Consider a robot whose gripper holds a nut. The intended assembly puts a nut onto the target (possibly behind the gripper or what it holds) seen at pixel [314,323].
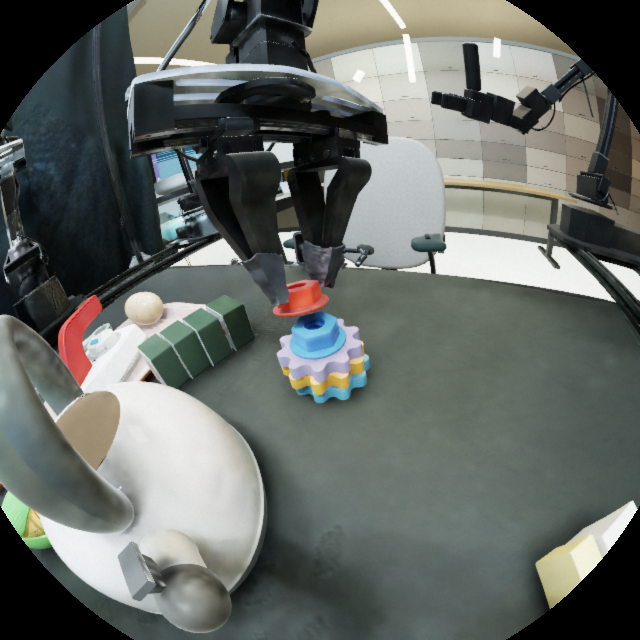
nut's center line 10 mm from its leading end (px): (297, 290)
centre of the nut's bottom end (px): (301, 306)
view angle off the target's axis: 57 deg
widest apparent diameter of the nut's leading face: 57 px
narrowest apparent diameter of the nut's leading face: 16 px
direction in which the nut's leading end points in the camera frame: [0.20, 0.91, 0.35]
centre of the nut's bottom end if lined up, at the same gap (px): (312, 314)
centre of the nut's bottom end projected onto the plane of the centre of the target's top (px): (302, 314)

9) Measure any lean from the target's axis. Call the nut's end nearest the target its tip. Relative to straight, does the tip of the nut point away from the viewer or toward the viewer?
toward

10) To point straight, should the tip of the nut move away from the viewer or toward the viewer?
away

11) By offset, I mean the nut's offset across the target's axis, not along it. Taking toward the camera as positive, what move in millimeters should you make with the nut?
12.7 mm

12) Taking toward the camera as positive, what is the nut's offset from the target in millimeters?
-12.7 mm
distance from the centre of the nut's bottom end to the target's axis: 13.8 mm
